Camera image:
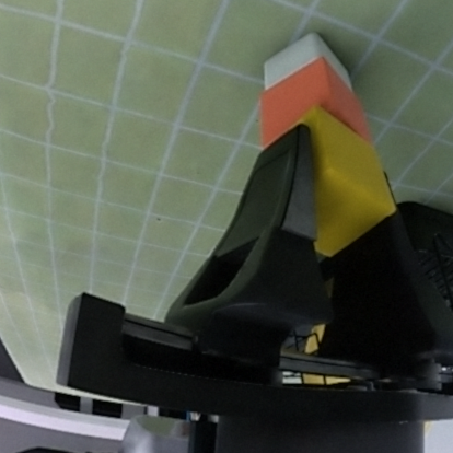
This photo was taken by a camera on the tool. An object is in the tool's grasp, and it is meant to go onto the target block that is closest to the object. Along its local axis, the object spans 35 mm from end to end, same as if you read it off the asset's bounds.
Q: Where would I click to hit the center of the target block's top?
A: (320, 152)

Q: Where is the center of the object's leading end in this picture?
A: (316, 152)

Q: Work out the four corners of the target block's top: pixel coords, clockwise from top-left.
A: (260, 148), (335, 106), (377, 154), (308, 189)

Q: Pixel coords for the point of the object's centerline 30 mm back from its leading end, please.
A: (328, 208)

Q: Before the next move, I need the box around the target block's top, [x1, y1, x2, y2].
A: [260, 106, 377, 189]

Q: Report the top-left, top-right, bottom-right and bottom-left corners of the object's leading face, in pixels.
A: (256, 157), (315, 102), (375, 147), (318, 193)

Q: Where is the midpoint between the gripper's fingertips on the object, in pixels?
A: (327, 164)

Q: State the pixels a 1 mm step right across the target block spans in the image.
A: 2.4

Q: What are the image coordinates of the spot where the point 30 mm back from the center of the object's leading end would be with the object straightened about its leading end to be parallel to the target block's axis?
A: (327, 213)

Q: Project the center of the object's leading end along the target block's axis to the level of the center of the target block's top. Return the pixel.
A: (315, 146)

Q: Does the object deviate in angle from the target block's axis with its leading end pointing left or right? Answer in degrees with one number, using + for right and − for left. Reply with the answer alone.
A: -1

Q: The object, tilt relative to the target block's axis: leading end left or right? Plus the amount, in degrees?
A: left, 1°

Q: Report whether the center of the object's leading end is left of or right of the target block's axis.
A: left

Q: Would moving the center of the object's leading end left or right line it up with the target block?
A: right

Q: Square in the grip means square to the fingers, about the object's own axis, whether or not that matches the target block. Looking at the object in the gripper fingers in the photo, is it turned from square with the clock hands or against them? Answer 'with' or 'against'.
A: with

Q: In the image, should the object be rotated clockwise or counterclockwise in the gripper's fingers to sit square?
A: counterclockwise

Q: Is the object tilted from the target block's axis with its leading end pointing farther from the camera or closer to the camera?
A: farther

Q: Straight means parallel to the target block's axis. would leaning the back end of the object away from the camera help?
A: yes

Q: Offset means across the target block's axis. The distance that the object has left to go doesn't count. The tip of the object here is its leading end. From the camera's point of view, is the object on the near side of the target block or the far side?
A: The near side.

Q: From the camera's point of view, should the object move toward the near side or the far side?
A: Toward the far side.

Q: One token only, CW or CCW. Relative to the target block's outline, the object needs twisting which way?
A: CW

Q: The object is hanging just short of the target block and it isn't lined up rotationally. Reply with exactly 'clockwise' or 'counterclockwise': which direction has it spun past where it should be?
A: counterclockwise

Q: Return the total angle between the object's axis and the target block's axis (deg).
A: 6°

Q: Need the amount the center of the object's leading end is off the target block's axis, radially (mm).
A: 4.1 mm
